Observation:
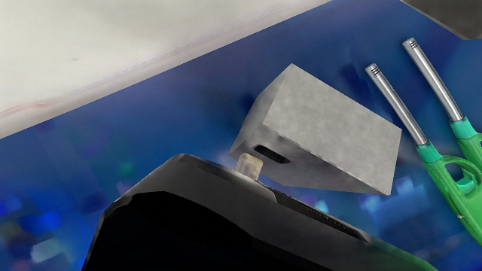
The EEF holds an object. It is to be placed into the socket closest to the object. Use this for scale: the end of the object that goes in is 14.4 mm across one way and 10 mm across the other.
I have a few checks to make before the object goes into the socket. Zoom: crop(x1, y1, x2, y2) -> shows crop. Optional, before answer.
crop(210, 100, 330, 220)
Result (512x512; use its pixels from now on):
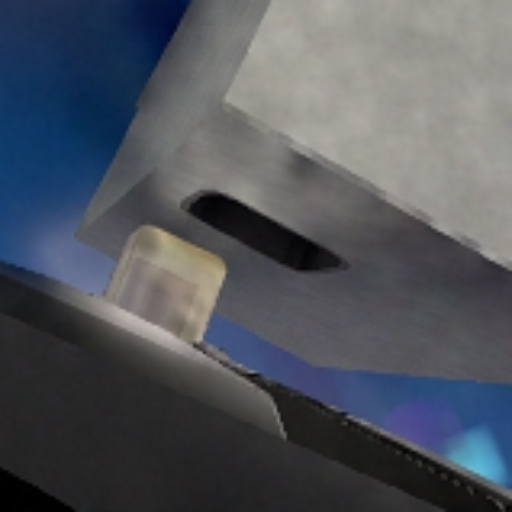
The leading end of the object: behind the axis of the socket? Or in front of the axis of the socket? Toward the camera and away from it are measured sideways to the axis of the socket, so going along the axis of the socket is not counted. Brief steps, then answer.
Leading end at (179,244), socket at (260,234)
Gap along the axis ≈ 3.1 mm
Pushed straight in, it lands at (188,225)
Its miss has a component of 21.9 px away from the viewer
Scale that way ≈ 1.93 px/mm
Offset = 21.9 / 1.93 = 11.3 mm
Answer: behind
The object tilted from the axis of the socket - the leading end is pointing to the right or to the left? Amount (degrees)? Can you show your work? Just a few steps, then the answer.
Leading end at (179,244)
10 mm back along its center line: (155,308)
If it were straight, that would be at (150,306)
The difference has a component of 5.2 px to the right
At about 7.13 px/mm, that's 5.2 / 7.13 = 0.7 mm
Its rear end leans asin(0.7 / 10) = 4° that way, so its leading end points to the left
Answer: 4° left
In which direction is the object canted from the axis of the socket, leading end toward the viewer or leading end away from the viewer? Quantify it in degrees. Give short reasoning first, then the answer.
If it were straight, the object would be seen about 77° from end-on
It's seen about 73° from end-on
Its rear end leans 77 - 73 = 4° toward the viewer, so its leading end points away from the viewer
Answer: 4° away
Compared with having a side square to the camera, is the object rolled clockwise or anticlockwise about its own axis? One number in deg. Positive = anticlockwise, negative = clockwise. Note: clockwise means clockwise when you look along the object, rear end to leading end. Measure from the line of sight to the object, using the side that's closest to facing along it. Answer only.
-13
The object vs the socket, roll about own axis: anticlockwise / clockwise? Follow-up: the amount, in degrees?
0°
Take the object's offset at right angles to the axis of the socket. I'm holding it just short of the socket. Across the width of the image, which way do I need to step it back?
To the right.
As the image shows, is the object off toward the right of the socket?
No
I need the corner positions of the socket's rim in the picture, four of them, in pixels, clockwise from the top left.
(180,208), (214,188), (352,264), (299,273)
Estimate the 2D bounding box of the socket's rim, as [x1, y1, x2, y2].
[180, 188, 352, 273]
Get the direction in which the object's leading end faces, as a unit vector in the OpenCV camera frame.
[0.37, -0.85, 0.38]
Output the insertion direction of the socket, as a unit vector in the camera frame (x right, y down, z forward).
[0.43, -0.85, 0.31]
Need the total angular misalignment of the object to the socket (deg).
6
